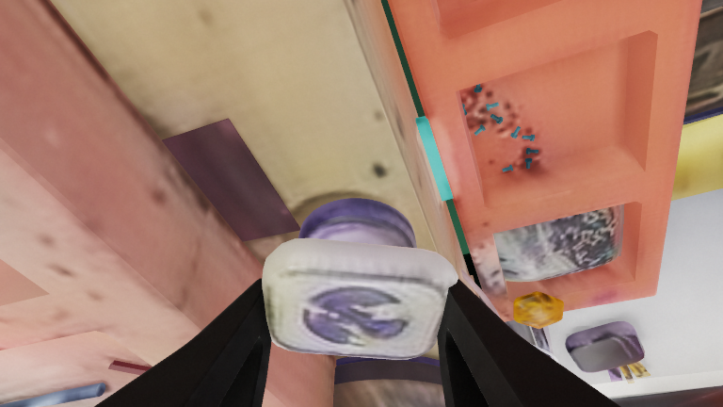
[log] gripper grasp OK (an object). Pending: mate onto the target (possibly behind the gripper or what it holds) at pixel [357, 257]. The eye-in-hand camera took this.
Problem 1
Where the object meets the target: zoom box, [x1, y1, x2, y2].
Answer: [210, 120, 480, 390]
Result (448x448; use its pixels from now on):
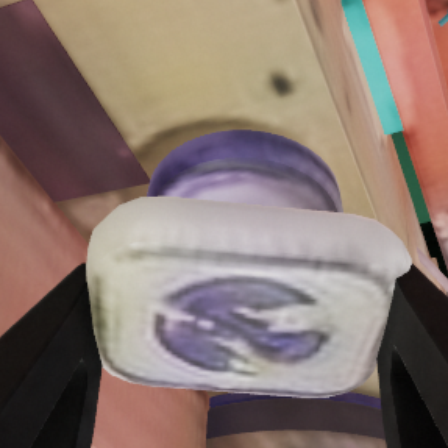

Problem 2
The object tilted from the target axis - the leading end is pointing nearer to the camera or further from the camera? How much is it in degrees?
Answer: 1° further

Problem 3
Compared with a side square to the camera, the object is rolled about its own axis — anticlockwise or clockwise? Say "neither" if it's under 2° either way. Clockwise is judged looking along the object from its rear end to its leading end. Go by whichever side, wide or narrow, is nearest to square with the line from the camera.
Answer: clockwise

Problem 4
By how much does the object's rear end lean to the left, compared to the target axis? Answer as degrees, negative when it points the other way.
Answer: 0

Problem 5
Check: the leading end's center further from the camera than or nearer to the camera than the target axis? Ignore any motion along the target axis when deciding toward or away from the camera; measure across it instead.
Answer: nearer

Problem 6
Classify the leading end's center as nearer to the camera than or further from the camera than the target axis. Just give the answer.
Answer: nearer

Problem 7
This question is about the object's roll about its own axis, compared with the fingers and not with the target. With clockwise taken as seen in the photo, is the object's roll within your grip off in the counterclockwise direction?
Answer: No
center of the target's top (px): [245, 228]
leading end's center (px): [243, 277]
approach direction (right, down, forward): [0.00, -0.69, 0.73]
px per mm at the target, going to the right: 5.6
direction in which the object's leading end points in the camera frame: [0.01, -0.67, 0.74]
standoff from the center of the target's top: 1.31 cm
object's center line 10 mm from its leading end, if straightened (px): [243, 331]
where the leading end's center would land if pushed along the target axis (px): [244, 214]
